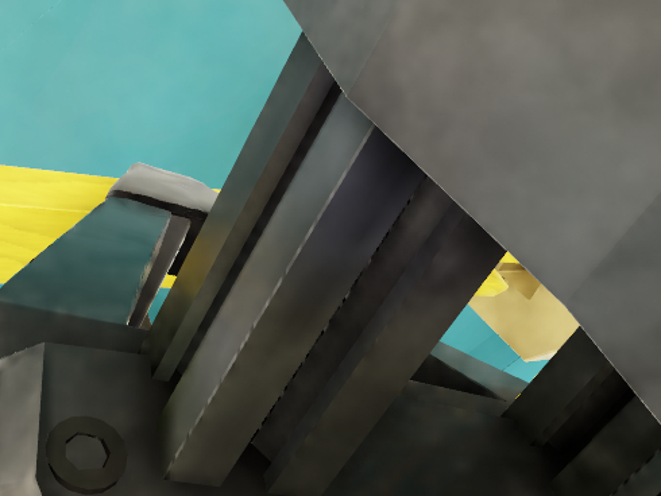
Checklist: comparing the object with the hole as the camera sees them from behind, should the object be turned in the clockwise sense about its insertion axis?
No

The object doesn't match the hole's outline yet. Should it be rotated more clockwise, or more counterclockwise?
It should be rotated more counterclockwise.

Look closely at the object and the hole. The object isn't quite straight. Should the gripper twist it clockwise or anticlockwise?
anticlockwise

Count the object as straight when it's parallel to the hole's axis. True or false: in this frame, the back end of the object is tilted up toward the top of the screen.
True

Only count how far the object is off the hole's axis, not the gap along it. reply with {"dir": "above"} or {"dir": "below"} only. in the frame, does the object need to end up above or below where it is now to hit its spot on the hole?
{"dir": "above"}

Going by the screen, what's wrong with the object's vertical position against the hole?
It's low

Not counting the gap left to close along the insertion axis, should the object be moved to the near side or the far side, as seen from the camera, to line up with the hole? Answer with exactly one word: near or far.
far

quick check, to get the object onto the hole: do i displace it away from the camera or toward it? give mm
away from the camera, 8.5 mm

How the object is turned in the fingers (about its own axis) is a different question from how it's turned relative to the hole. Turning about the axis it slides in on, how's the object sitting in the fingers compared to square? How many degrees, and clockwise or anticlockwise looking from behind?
8 degrees clockwise

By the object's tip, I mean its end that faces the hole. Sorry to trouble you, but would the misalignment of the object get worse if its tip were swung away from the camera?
Yes

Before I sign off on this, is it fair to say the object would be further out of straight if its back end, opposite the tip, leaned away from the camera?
No
